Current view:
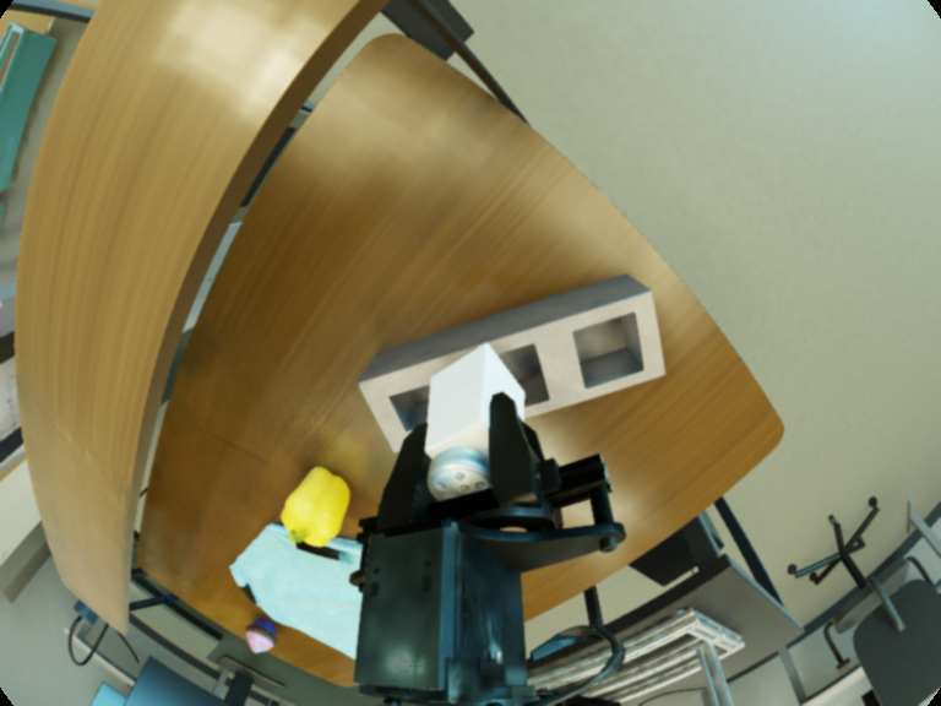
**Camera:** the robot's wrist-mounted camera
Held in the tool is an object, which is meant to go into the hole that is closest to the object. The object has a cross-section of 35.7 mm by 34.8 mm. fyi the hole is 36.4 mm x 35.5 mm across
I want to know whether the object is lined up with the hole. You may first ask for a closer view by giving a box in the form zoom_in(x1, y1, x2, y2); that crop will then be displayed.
zoom_in(330, 280, 610, 560)
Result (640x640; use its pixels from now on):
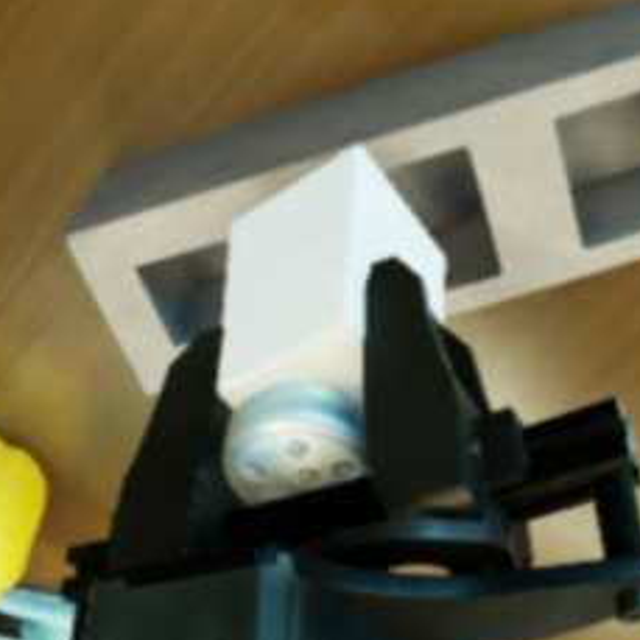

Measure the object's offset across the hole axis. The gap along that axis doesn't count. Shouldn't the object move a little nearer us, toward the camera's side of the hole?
No

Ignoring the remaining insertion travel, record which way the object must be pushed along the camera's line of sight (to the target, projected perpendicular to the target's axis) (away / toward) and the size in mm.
Away, 6.4 mm

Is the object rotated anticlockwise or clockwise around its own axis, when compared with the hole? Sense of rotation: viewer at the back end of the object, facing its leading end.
anticlockwise

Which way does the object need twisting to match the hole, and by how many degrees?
Clockwise, 16.8°

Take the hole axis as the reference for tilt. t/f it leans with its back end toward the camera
false

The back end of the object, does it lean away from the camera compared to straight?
Yes

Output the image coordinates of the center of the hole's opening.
(414, 233)

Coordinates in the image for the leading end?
(338, 240)

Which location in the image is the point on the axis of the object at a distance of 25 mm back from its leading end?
(334, 309)

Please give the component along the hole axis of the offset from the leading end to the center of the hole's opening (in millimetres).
15.2 mm

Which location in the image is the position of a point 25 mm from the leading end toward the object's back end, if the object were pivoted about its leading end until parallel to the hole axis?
(334, 300)

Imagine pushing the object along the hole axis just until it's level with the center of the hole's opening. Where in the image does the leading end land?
(341, 210)
